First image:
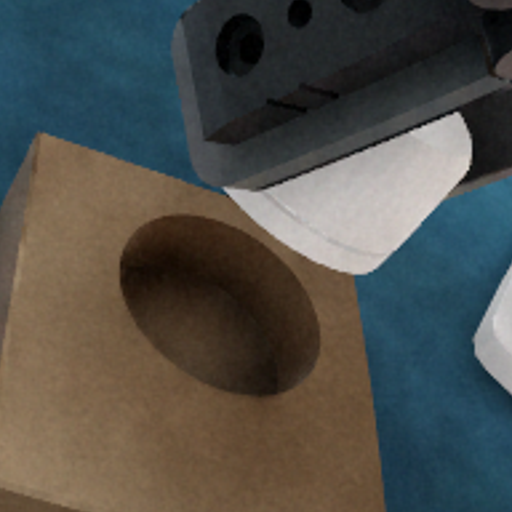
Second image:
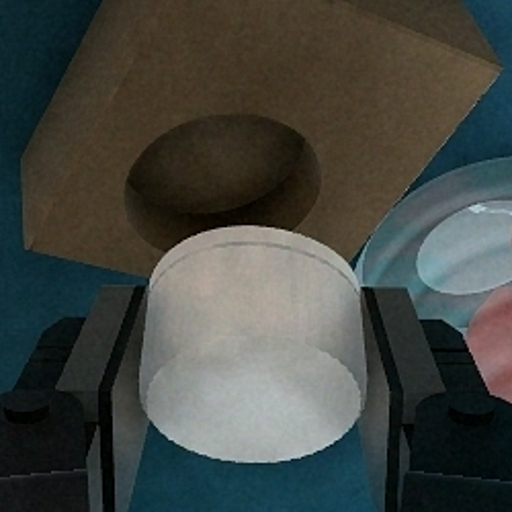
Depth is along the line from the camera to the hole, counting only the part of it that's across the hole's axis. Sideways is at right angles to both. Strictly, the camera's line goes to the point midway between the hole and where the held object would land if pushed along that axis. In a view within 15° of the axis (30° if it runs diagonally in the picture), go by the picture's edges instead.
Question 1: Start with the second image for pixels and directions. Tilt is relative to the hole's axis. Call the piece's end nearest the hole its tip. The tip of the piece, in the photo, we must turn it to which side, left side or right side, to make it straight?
left
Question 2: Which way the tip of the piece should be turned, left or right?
It should be turned to the left.
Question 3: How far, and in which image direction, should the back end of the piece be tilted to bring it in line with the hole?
10.9° to the right
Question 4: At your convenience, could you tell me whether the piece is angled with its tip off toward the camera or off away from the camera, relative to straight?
Away
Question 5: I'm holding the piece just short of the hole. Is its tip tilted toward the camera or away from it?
Away from the camera.
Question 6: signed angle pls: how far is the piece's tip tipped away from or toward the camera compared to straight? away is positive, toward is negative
+2.4°
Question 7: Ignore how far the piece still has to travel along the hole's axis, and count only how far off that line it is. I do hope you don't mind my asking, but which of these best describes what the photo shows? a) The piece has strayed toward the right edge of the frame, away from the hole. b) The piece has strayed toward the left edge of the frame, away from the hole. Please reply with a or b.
a
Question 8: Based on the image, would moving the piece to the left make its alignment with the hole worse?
No
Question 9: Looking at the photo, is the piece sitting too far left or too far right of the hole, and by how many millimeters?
Too far right, 0.6 mm
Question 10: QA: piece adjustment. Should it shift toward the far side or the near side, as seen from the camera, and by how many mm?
Near side, 2.3 mm
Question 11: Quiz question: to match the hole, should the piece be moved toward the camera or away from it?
Toward it
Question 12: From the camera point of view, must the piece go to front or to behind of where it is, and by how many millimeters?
To front, 2.3 mm
